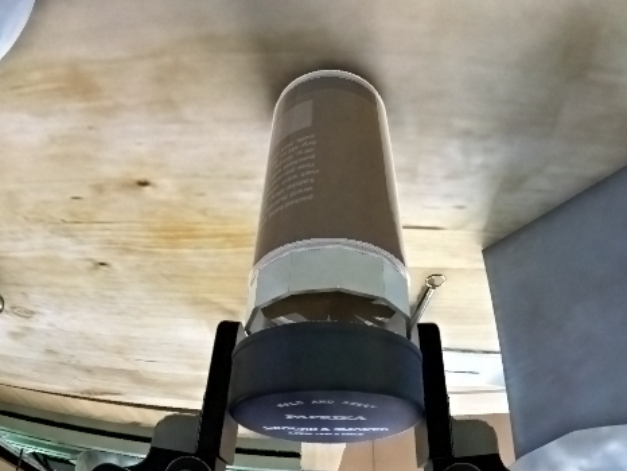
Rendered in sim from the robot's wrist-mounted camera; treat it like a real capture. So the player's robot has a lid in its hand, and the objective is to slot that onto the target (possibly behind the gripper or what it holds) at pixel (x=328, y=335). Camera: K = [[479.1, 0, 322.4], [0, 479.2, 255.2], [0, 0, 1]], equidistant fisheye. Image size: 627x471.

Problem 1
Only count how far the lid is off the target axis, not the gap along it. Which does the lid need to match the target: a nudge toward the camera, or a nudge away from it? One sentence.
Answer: It needs a nudge toward the camera.

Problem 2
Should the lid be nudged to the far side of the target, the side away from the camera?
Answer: No

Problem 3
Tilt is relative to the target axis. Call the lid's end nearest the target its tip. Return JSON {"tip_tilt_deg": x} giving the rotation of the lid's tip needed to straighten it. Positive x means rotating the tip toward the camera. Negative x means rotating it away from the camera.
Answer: {"tip_tilt_deg": -2}

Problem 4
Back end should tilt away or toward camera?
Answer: toward
